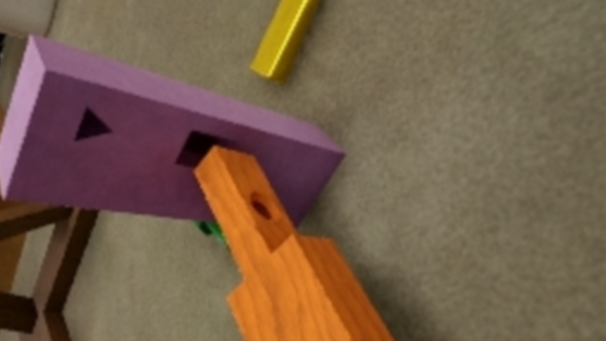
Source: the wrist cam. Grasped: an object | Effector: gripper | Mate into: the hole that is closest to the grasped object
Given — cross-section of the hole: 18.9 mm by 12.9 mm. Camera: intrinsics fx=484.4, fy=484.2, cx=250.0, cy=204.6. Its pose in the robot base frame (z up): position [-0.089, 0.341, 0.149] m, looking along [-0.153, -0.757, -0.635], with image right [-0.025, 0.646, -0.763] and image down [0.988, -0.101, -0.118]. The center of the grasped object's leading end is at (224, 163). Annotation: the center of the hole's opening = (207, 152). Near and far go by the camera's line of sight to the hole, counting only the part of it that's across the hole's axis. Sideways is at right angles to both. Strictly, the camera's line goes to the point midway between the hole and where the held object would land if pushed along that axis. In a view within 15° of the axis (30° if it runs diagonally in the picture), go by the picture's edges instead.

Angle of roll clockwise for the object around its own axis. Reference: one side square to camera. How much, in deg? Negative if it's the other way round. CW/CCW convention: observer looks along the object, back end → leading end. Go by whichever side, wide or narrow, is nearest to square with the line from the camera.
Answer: -35
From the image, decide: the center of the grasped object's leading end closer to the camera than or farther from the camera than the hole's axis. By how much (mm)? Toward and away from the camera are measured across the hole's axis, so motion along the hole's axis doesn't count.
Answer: 5.1 mm farther
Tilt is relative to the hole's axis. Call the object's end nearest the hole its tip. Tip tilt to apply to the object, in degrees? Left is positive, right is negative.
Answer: +7°
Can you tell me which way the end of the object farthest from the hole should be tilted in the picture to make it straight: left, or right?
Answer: Right
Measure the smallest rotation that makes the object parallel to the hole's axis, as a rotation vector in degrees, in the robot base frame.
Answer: [3, -3, 11]
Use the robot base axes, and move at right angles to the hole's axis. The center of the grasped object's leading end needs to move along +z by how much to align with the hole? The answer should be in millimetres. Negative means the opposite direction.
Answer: 5.6
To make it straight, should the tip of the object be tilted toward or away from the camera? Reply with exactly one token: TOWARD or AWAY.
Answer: AWAY
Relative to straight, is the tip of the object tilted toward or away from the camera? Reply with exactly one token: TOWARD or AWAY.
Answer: TOWARD
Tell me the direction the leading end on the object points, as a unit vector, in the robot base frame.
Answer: [-0.82, -0.57, 0.06]
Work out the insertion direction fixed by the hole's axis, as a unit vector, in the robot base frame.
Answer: [-0.69, -0.72, 0.00]
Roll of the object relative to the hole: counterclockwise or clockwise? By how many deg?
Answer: 4 deg clockwise
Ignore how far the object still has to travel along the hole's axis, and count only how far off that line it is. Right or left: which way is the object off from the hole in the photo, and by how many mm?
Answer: Right, 2.5 mm
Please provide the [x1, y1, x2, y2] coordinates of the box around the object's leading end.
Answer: [193, 144, 253, 179]
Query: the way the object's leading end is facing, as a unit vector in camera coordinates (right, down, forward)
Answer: [-0.40, -0.76, 0.52]
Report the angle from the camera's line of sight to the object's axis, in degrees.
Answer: 53
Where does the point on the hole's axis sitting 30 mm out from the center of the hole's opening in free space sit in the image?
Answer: (247, 209)
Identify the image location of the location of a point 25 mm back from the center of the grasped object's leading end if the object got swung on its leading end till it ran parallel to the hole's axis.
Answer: (258, 209)
